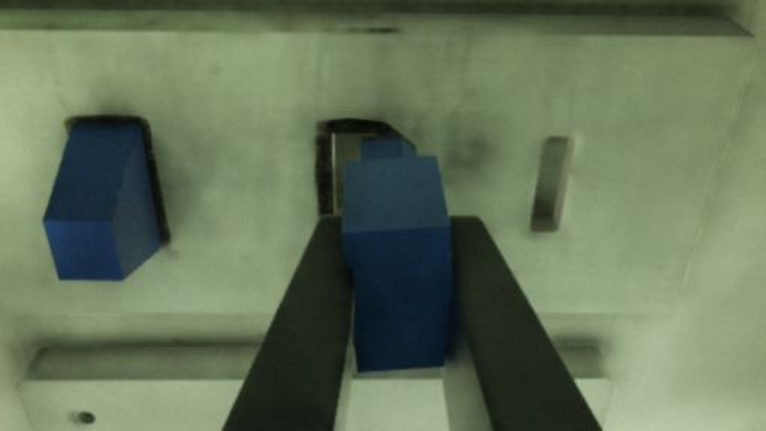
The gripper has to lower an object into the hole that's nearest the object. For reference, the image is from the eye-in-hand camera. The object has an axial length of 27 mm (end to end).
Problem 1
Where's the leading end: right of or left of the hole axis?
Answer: right

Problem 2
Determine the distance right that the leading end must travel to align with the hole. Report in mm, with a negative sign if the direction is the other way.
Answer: -3.9

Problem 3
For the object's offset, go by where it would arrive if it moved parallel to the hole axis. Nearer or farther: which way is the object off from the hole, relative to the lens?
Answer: Nearer

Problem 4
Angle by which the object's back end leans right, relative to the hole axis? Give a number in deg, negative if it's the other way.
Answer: 1

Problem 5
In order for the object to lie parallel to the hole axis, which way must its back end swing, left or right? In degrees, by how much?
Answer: left, 1°

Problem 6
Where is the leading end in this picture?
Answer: [391, 185]

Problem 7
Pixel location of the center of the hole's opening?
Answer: [365, 187]

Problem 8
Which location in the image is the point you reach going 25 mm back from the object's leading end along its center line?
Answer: [400, 294]

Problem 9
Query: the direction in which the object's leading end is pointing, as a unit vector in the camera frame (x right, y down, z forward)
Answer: [-0.03, -0.55, 0.84]

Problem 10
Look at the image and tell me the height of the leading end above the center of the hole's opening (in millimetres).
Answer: 3.8 mm

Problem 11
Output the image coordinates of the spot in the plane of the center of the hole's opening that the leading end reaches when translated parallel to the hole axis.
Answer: [390, 172]

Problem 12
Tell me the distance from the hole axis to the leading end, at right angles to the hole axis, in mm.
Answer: 4.6 mm
